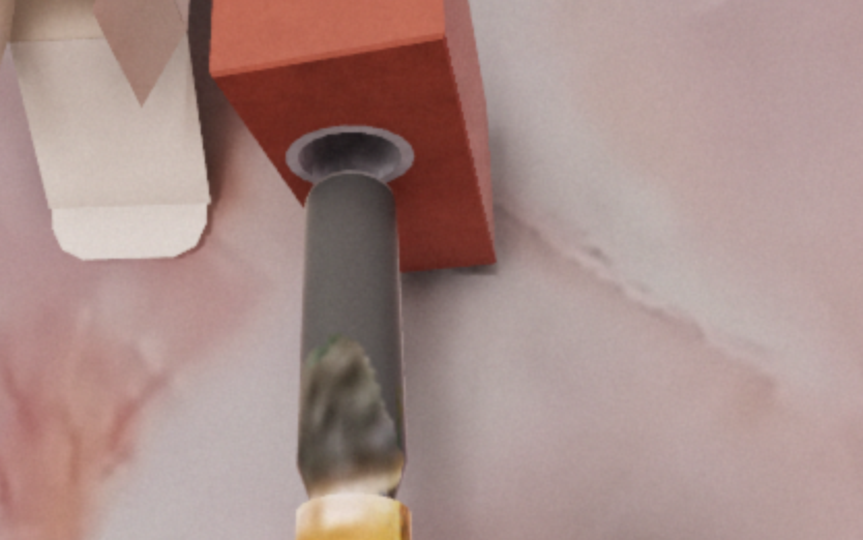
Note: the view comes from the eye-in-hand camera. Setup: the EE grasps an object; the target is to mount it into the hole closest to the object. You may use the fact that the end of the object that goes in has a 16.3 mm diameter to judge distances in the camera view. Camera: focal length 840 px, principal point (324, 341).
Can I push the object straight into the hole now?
Not yet. Swing the object's rear end 16 deg further from the camera, pivoting on its leading end. Shift the object 8.4 mm nearer to the camera. Then slide it straight in.
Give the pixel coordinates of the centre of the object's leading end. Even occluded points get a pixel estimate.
(350, 200)
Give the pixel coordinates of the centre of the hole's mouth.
(349, 159)
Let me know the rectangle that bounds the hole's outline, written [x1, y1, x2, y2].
[298, 132, 402, 183]
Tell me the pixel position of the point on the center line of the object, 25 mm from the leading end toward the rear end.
(350, 316)
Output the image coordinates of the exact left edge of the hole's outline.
(297, 159)
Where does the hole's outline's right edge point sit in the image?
(402, 158)
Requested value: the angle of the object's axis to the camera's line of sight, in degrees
48
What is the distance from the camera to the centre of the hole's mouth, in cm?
14.7 cm
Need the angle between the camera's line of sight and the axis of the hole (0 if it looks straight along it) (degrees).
61
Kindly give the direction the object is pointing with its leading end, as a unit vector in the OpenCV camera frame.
[0.02, -0.84, 0.54]
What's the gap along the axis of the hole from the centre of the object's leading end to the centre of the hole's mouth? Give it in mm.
3.7 mm
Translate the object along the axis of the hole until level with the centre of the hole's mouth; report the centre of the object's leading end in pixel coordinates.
(350, 182)
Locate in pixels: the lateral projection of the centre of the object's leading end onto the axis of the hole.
(350, 178)
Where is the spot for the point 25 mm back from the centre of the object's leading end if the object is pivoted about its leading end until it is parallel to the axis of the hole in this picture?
(351, 334)
